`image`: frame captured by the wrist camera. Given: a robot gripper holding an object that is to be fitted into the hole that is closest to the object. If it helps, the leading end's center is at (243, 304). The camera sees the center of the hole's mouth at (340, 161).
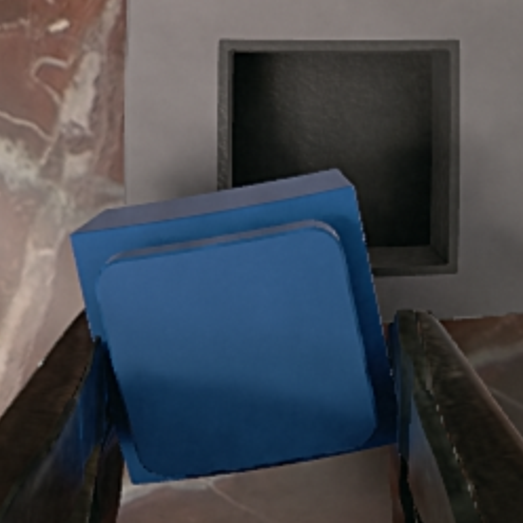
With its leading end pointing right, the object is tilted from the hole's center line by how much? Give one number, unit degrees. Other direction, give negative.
-0.4

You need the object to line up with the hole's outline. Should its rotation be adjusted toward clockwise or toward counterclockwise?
It should be adjusted toward clockwise.

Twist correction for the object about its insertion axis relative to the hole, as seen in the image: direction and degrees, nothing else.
clockwise 11.6°

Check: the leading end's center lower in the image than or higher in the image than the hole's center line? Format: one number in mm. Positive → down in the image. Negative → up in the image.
18

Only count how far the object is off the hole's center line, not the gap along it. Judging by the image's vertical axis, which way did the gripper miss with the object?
Down

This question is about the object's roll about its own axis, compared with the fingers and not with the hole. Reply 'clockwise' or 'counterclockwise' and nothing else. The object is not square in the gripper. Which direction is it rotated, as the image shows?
counterclockwise

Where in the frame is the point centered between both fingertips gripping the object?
(258, 352)

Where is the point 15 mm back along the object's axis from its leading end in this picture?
(239, 336)

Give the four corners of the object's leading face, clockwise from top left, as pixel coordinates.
(102, 209), (338, 168), (382, 385), (152, 424)

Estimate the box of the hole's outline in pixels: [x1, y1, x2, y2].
[226, 49, 450, 268]

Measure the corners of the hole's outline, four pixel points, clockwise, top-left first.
(228, 49), (450, 49), (448, 264), (226, 268)

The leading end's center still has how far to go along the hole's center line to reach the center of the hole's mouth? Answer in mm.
Hard to tell from nearly end-on: probably 3 to 16 mm. A look from the side would help.

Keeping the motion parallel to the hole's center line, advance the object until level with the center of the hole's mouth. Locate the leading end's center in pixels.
(246, 279)

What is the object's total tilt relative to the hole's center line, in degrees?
1.5
